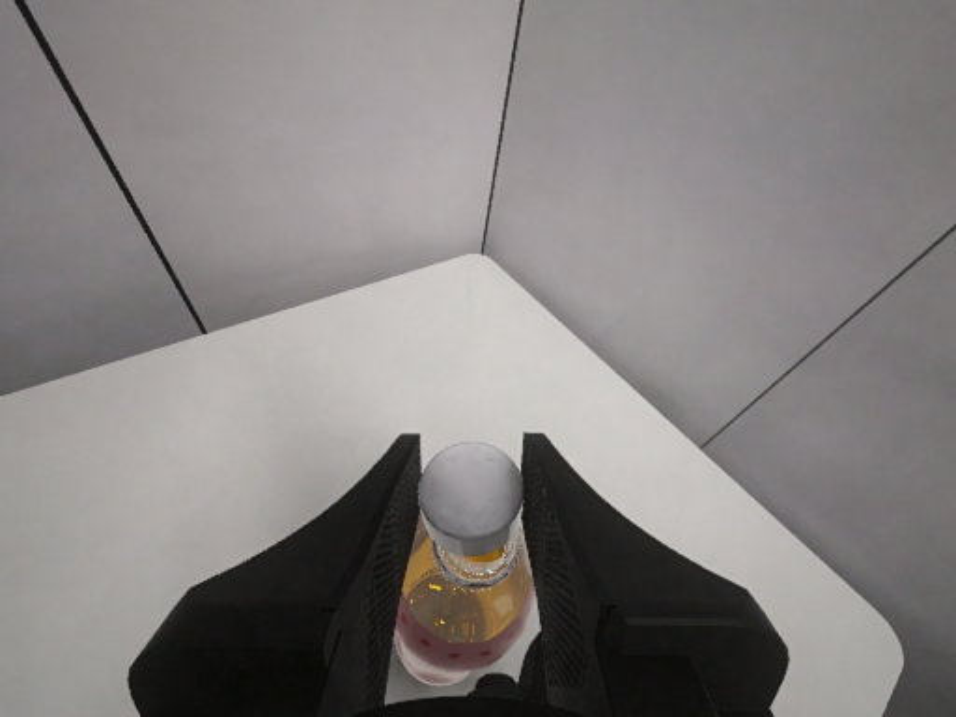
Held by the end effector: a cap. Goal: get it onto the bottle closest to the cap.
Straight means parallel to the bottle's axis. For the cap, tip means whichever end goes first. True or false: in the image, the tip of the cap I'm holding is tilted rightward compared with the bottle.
True
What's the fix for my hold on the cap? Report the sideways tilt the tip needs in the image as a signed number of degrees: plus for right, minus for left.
-9°
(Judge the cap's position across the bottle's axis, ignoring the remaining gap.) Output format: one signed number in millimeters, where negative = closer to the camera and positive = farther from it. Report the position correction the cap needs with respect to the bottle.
-2
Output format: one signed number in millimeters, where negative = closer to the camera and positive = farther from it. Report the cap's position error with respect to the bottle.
2
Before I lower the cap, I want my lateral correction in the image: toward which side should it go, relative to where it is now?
The right.
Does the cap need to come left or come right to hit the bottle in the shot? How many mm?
Right, 5 mm
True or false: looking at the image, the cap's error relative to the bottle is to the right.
False
